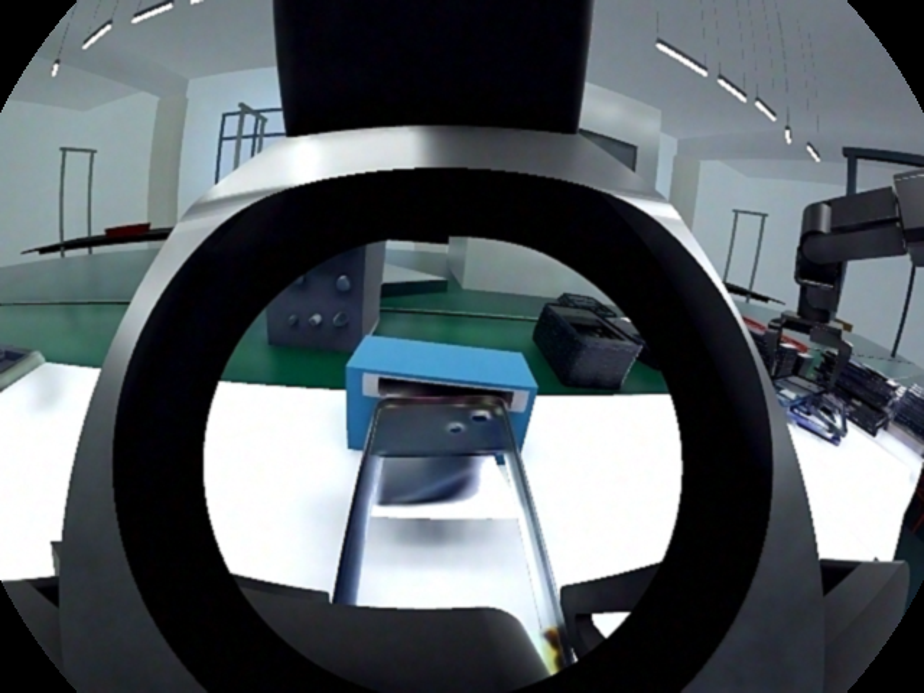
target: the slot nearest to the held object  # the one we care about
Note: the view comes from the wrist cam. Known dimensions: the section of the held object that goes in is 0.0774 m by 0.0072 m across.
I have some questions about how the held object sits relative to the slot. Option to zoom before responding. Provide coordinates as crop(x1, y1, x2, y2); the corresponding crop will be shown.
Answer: crop(320, 330, 650, 660)
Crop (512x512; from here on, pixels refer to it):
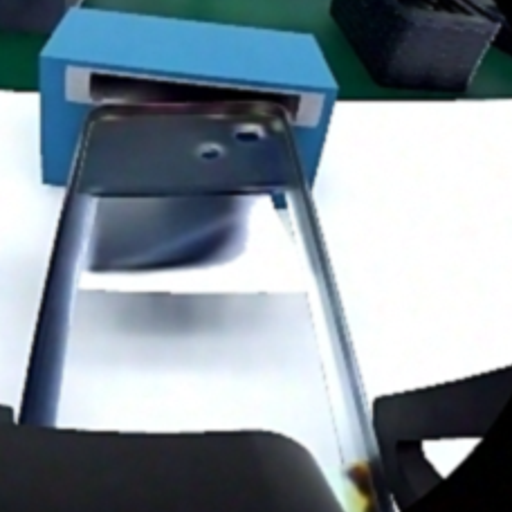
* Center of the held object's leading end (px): [186, 109]
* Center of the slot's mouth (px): [194, 98]
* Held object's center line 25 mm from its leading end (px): [186, 149]
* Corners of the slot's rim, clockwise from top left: [89, 71], [301, 94], [295, 122], [88, 100]
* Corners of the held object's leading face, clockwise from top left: [97, 103], [274, 100], [273, 114], [99, 118]
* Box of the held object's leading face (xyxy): [97, 100, 274, 118]
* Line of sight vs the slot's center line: 28°
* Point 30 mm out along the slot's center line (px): [193, 140]
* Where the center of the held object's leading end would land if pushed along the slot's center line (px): [186, 107]
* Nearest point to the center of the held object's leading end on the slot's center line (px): [194, 101]

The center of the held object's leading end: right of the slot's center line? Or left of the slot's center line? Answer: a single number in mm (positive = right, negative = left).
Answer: -3

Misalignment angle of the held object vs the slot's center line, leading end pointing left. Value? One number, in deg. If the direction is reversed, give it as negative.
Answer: +2

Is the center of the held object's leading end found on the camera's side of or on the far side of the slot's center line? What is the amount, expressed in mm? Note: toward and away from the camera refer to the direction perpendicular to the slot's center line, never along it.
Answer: 4 mm to the far side

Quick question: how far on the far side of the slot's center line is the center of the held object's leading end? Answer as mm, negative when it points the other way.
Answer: +4

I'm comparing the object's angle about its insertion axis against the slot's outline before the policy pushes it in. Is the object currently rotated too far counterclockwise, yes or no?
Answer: Yes.

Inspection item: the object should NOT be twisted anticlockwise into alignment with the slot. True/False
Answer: True

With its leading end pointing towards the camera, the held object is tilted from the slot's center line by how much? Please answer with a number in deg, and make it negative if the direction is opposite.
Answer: +4
